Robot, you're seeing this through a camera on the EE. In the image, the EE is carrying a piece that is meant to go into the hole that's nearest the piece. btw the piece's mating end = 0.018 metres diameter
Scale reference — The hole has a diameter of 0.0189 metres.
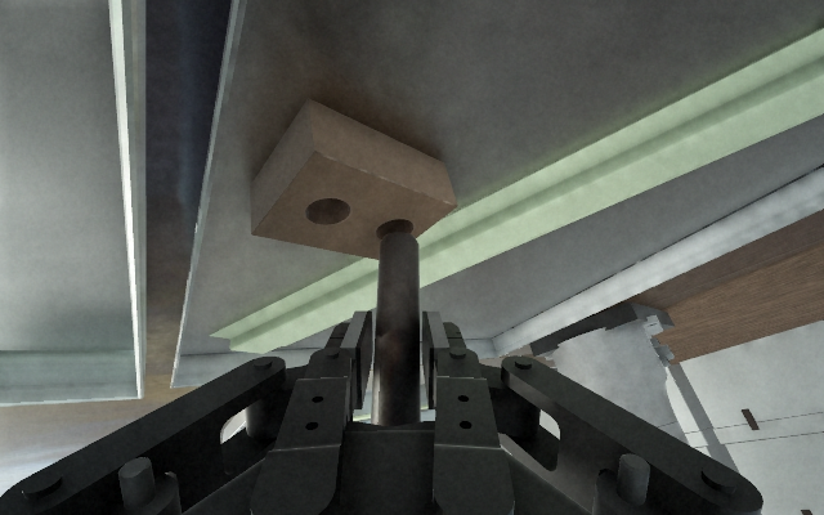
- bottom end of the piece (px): (399, 239)
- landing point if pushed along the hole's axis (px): (395, 220)
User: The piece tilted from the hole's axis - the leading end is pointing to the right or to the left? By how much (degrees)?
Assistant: 13 degrees right
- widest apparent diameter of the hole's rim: 39 px
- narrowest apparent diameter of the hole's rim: 20 px
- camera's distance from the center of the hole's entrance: 18.6 cm
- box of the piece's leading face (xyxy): [381, 231, 417, 247]
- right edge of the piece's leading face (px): (417, 239)
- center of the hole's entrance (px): (394, 230)
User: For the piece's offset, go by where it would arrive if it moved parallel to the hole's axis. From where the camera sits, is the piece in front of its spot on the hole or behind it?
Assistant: in front
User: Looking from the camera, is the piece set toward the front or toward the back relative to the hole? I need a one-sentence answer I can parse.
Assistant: It is set toward the front.
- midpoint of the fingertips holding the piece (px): (397, 339)
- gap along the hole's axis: 10.7 mm
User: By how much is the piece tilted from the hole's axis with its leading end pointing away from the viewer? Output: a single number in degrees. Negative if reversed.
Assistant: -3
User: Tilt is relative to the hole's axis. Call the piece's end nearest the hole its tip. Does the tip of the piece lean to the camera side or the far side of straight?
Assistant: It leans to the camera side, by 3°.
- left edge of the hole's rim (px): (375, 234)
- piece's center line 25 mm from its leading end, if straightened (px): (410, 289)
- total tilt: 13 degrees
